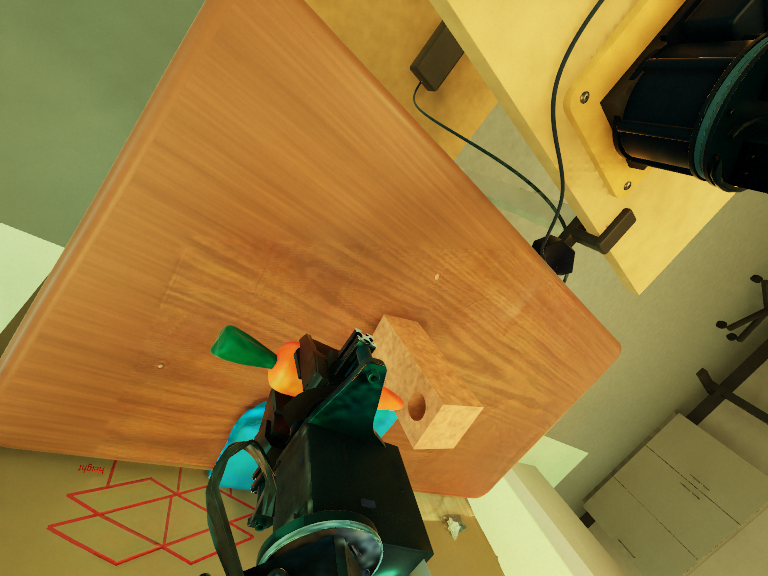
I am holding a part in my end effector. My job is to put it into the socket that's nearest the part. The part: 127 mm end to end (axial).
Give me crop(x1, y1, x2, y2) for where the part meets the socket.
crop(360, 350, 460, 450)
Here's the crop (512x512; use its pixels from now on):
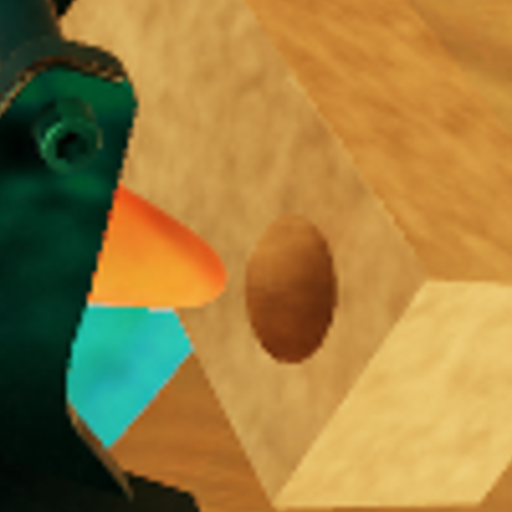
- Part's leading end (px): (219, 282)
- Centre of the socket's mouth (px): (289, 287)
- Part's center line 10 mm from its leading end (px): (163, 262)
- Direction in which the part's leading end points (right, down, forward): [0.75, 0.42, 0.50]
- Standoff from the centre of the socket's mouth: 9.9 mm
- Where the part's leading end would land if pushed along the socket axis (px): (277, 286)

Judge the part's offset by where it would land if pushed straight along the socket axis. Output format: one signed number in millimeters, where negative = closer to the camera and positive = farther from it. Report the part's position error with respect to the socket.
2.5

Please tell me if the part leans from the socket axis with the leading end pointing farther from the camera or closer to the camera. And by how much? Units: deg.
3.2 deg farther

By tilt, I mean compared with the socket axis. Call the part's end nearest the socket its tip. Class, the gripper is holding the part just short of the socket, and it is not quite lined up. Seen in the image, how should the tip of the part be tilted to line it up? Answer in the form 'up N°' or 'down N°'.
up 11.5°

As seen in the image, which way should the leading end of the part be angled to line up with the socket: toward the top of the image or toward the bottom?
top
